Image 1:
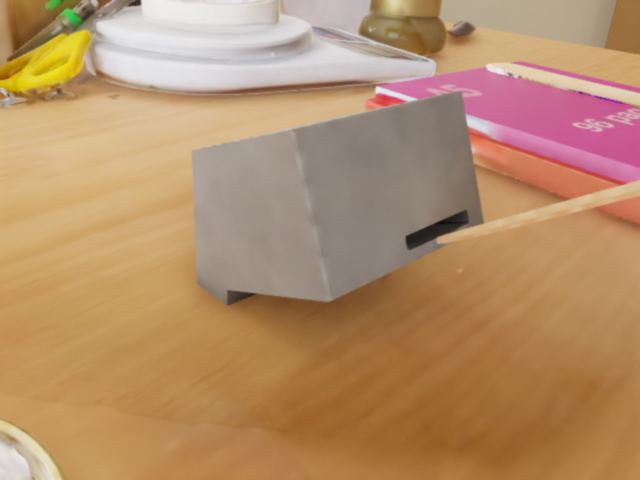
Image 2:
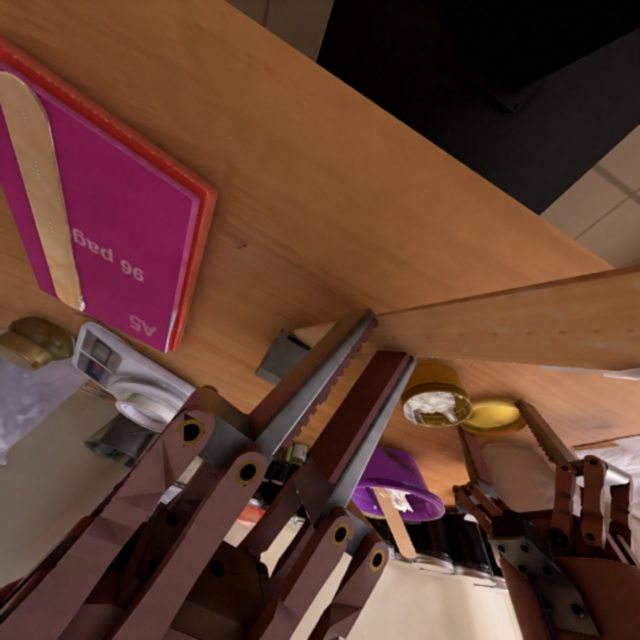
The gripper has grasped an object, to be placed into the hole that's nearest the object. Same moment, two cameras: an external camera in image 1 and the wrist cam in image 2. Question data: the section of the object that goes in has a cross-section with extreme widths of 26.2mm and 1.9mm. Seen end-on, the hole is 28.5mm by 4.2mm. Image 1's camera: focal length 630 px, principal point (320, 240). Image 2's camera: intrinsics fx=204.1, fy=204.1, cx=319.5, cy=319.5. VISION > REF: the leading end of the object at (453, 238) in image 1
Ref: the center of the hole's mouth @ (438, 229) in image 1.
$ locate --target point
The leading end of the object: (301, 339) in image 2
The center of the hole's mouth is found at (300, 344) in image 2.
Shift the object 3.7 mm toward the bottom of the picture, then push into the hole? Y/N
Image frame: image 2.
No. Tilt the object's back end 2° left and 16° toward the top of the picture, pivoting on its leading end. Twist it 9° counterclockwise, as seen from its back end. Then make that move, and guide it straight in.

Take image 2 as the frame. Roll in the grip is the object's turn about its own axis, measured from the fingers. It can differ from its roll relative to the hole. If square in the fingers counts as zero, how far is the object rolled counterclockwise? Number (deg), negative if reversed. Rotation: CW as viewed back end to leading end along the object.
3
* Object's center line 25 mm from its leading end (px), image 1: (520, 220)
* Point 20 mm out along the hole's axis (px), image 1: (500, 228)
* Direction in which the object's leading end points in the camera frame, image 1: [-0.47, 0.18, 0.86]
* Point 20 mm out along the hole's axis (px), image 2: (307, 338)
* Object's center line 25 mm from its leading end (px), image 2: (311, 339)
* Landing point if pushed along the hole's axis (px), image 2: (300, 340)
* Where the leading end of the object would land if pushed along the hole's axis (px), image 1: (444, 238)

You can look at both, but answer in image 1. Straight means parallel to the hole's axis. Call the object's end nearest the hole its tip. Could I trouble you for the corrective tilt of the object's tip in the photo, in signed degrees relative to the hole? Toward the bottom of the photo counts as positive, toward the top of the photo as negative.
-11°

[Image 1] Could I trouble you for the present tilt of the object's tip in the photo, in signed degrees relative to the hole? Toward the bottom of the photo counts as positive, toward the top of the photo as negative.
+11°

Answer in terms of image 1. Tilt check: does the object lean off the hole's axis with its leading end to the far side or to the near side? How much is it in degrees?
12° to the far side

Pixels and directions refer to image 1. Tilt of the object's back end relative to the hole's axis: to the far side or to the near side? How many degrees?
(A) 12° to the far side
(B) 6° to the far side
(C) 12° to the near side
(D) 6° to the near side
C
